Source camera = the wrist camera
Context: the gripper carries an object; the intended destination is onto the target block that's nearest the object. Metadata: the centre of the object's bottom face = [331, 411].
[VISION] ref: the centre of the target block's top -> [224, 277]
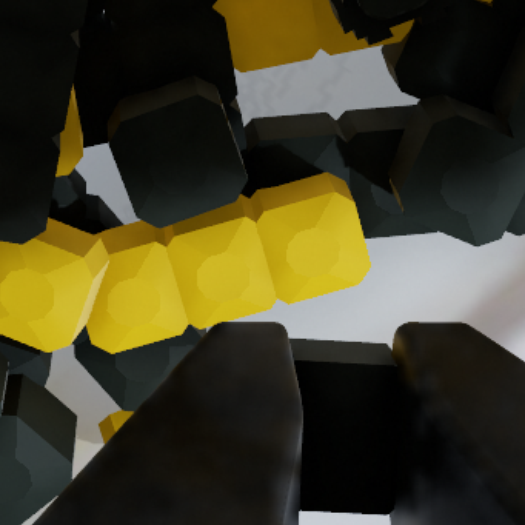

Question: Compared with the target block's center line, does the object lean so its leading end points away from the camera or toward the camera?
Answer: Away
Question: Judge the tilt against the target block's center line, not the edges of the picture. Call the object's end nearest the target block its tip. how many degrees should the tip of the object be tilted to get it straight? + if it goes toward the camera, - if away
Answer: +11°
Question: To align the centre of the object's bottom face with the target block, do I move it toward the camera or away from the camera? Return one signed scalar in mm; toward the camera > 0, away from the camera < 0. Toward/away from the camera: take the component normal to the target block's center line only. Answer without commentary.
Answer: -0.5
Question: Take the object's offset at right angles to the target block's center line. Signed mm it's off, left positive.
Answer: -4.4 mm
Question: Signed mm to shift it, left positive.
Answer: 4.4 mm
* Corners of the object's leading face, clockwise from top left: [264, 336], [408, 344], [398, 486], [254, 478]
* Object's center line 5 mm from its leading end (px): [339, 431]
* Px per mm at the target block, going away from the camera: 13.0
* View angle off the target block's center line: 20°
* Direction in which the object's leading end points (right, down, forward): [-0.05, -0.10, 0.99]
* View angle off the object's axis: 14°
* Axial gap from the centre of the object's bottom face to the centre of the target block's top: 28.4 mm
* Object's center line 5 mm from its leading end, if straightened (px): [342, 447]
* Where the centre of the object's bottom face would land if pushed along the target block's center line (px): [281, 255]
